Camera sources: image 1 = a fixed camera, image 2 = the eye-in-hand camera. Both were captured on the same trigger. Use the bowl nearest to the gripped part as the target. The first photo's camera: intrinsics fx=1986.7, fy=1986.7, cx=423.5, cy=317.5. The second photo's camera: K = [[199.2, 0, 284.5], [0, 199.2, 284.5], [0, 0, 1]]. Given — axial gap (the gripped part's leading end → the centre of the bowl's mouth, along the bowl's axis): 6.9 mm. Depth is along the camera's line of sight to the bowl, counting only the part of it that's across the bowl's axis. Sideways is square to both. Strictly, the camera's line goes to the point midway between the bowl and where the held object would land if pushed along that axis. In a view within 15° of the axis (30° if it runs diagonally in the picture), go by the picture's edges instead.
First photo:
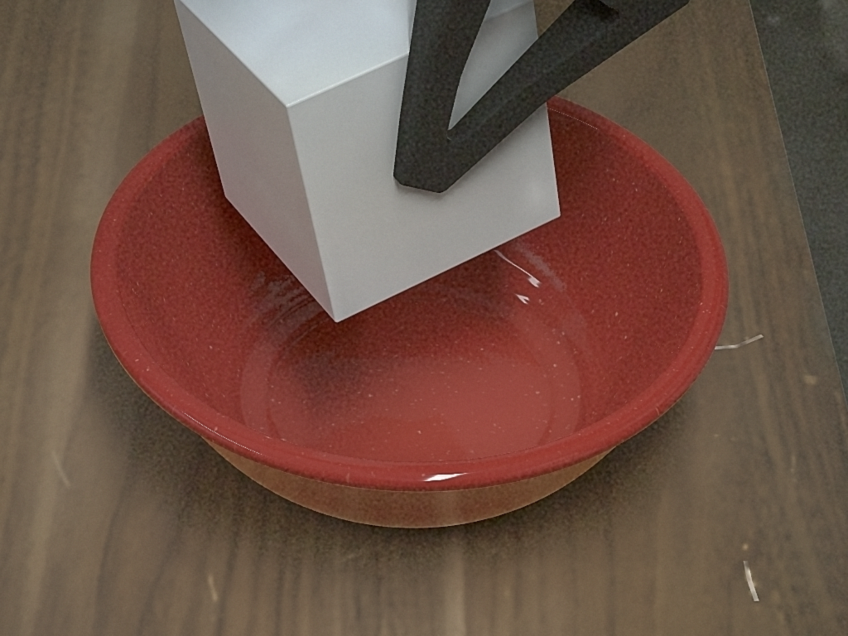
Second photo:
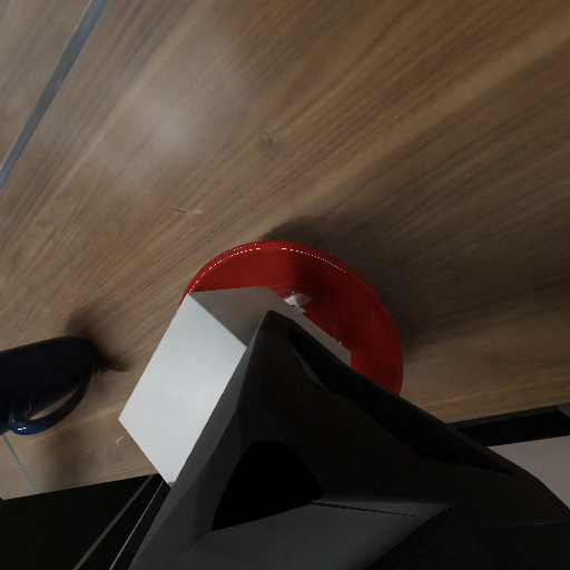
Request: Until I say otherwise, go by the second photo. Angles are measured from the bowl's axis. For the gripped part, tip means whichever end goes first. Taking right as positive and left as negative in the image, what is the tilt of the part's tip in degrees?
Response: 6°
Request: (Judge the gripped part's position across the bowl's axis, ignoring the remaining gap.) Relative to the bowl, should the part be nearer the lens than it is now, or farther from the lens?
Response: Farther
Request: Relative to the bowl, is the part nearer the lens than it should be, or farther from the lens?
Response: Nearer
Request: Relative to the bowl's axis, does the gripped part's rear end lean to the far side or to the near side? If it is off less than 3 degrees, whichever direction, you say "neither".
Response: Near side
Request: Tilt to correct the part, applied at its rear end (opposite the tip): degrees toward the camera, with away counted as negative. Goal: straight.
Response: -6°
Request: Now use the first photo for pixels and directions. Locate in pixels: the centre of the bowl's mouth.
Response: x=411, y=251
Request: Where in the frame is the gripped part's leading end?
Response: x=388, y=206
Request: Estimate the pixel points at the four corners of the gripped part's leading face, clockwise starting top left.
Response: x=224, y=197, x=434, y=103, x=561, y=216, x=336, y=324
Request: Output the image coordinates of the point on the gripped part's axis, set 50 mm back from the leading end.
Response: x=357, y=46
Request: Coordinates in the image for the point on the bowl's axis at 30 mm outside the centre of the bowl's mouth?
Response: x=410, y=160
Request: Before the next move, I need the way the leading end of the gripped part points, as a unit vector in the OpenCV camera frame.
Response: [0.14, 0.75, 0.65]
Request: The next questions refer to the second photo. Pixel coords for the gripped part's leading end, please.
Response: x=276, y=355
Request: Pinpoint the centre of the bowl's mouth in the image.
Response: x=272, y=362
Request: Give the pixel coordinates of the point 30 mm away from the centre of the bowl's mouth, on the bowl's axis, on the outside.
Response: x=253, y=391
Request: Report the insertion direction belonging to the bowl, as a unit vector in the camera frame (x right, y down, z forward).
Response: [0.28, -0.18, 0.94]
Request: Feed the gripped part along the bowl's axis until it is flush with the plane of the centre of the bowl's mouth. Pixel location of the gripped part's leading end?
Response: x=280, y=350
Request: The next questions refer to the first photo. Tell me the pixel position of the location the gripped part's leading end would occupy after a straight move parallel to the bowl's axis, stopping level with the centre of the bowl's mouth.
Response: x=389, y=227
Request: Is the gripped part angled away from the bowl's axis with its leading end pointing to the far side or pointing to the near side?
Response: Near side
